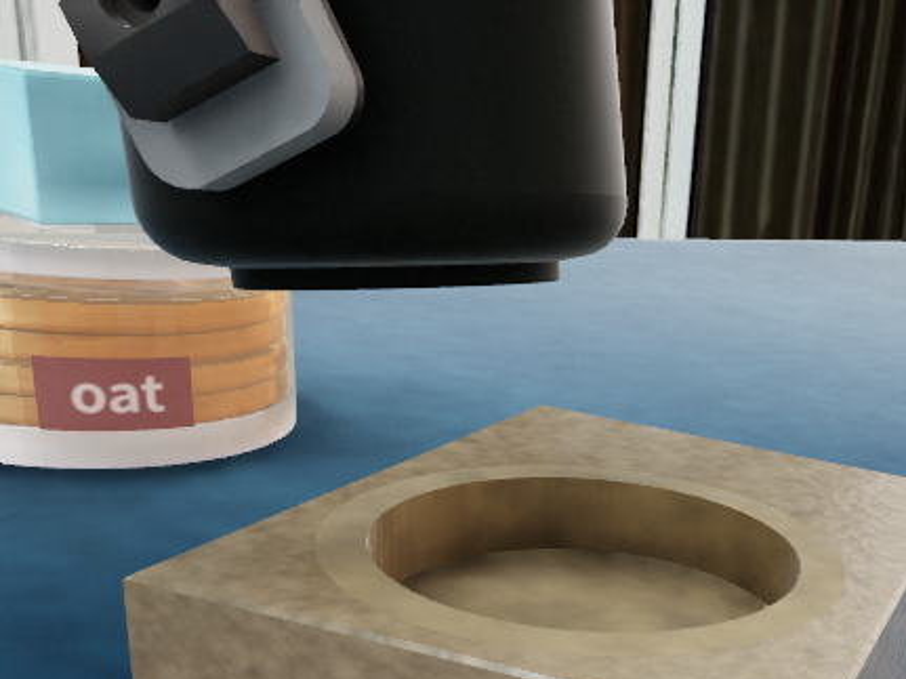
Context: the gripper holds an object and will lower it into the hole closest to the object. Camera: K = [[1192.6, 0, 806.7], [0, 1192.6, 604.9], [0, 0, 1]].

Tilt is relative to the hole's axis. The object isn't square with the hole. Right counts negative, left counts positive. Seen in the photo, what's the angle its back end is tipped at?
7°

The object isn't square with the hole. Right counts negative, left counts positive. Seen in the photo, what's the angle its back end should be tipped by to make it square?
-7°

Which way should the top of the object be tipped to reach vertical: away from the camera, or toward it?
toward

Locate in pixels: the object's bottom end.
(402, 284)

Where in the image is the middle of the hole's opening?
(591, 543)

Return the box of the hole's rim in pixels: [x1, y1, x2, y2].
[366, 477, 801, 632]

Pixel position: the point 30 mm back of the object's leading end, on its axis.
(374, 29)

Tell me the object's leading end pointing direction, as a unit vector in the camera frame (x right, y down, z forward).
[0.02, 0.96, 0.29]

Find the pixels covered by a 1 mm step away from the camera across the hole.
2.5

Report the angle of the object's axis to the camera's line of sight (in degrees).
88°

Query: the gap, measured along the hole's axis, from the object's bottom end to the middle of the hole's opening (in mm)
34.8 mm

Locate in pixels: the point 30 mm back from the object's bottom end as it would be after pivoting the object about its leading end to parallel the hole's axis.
(402, 28)

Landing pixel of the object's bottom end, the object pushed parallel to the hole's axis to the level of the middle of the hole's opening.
(402, 536)
